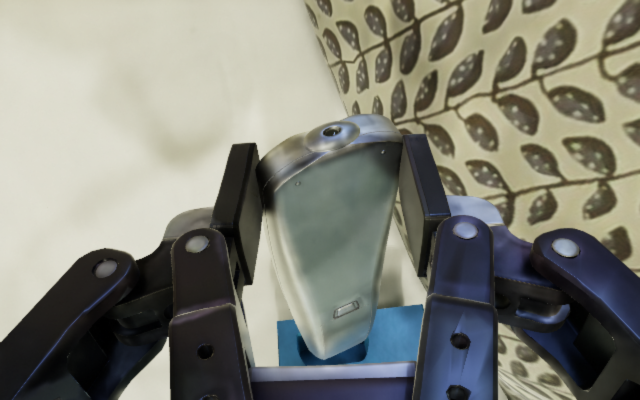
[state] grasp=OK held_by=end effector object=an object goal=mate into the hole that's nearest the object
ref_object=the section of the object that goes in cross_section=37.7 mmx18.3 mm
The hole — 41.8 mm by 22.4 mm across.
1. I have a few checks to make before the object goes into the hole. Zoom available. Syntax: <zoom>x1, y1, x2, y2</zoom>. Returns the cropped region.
<zoom>170, 110, 460, 400</zoom>
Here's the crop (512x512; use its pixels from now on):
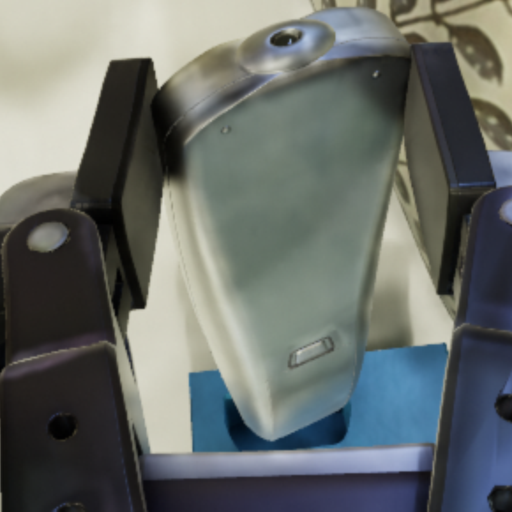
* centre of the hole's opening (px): (288, 416)
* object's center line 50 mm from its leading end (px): (296, 351)
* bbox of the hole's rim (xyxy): [223, 379, 351, 453]
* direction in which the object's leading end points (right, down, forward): [0.04, 0.59, 0.81]
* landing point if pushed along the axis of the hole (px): (298, 417)

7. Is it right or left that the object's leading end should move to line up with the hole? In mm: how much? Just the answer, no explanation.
left, 3.1 mm

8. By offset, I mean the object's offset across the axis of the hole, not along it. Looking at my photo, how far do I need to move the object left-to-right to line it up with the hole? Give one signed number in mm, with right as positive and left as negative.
-3.1 mm

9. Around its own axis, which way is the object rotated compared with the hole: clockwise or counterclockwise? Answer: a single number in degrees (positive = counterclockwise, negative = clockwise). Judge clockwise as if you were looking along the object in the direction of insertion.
+17

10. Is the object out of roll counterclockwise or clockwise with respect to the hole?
counterclockwise

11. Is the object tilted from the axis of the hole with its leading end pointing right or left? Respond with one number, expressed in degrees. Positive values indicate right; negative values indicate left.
0

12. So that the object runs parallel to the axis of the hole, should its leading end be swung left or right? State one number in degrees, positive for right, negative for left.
0

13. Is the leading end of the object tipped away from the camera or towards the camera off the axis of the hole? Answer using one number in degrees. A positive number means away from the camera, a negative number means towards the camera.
+6

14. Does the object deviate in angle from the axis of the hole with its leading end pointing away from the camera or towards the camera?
away
